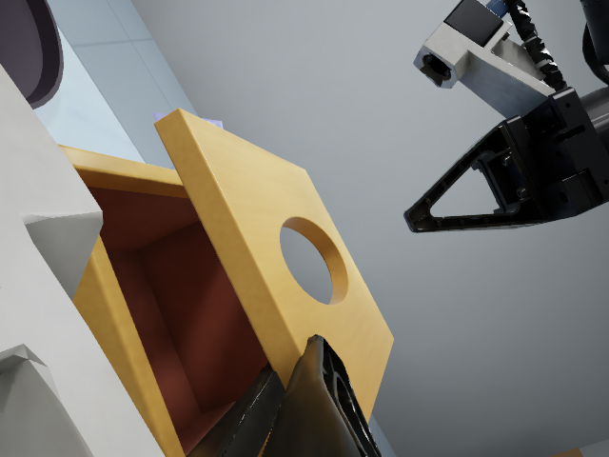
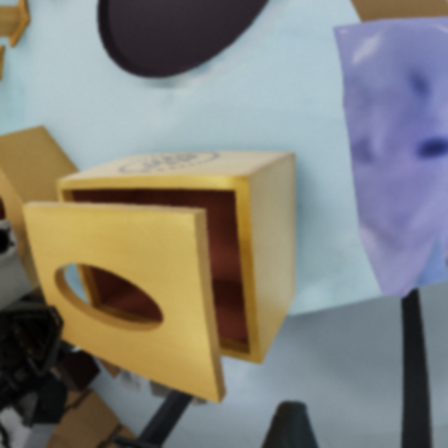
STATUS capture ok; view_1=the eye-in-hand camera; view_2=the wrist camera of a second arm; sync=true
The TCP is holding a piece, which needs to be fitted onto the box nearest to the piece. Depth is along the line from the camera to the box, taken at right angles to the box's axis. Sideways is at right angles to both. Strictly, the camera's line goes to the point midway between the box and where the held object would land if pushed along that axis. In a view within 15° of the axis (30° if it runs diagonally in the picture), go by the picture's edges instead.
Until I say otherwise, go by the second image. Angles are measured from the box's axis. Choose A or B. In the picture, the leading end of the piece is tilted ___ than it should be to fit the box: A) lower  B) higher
A

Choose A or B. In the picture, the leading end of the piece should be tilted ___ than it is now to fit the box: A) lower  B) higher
B

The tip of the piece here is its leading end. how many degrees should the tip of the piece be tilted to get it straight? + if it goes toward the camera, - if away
+2.5°
